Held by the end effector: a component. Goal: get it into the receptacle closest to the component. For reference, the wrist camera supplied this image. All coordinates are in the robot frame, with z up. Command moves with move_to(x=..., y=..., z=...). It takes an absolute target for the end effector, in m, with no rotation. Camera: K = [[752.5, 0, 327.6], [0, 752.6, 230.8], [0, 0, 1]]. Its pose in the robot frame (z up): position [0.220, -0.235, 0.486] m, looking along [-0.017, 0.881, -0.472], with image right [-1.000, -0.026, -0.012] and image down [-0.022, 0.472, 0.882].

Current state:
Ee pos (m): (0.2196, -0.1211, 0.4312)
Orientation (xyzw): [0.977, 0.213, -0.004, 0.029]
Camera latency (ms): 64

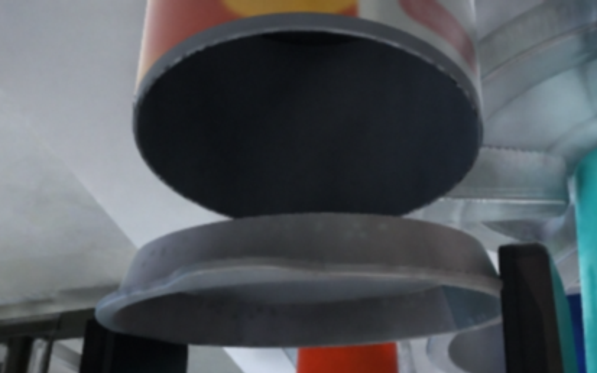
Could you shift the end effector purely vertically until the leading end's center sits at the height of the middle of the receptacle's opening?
move_to(x=0.2196, y=-0.1211, z=0.4067)
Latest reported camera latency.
64 ms
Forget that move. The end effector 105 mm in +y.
move_to(x=0.2196, y=-0.0161, z=0.4312)
